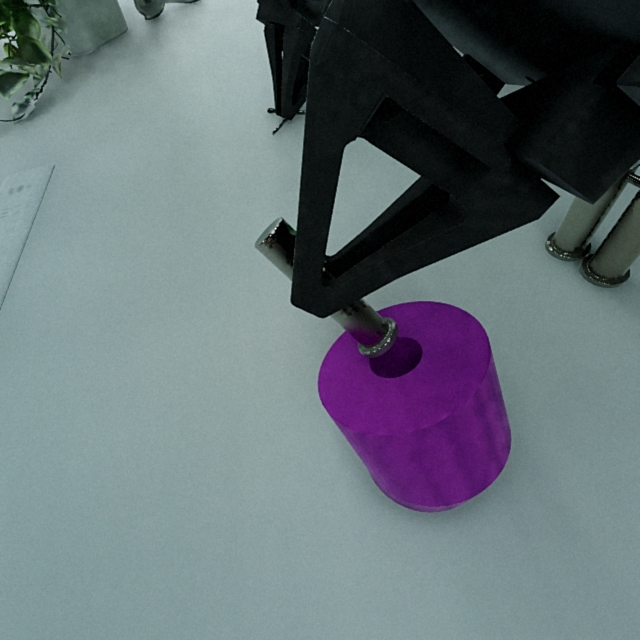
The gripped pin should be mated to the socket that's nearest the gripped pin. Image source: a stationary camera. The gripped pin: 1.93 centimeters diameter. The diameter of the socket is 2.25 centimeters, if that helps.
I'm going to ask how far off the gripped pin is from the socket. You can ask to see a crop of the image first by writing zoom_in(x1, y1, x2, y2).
zoom_in(190, 110, 500, 420)
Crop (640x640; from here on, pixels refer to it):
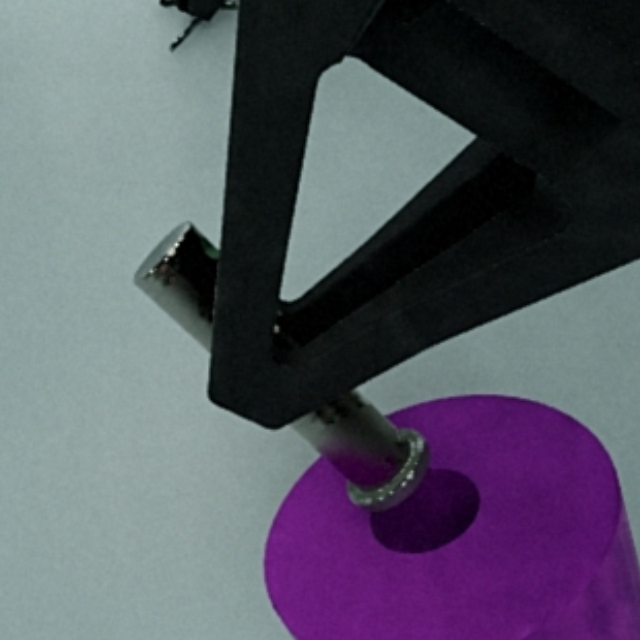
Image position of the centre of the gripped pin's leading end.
[392, 474]
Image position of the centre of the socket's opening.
[423, 509]
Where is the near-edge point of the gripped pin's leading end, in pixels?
[404, 501]
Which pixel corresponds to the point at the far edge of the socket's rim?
[407, 475]
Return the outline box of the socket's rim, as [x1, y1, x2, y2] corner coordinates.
[369, 469, 480, 553]
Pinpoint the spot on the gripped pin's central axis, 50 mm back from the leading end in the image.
[220, 309]
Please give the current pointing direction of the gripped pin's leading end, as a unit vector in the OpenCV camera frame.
[0.68, 0.60, 0.42]
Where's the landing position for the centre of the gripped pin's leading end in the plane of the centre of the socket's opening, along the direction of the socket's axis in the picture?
[400, 490]
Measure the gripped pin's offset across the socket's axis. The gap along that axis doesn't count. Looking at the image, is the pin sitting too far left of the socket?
Yes
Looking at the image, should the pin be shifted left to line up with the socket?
No
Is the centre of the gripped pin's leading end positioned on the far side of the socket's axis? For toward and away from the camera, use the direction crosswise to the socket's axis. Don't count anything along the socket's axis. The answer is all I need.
Yes
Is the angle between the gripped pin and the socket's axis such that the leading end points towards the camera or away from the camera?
Towards
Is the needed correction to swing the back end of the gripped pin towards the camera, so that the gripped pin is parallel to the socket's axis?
Yes
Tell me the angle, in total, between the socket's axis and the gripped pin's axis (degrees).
17°
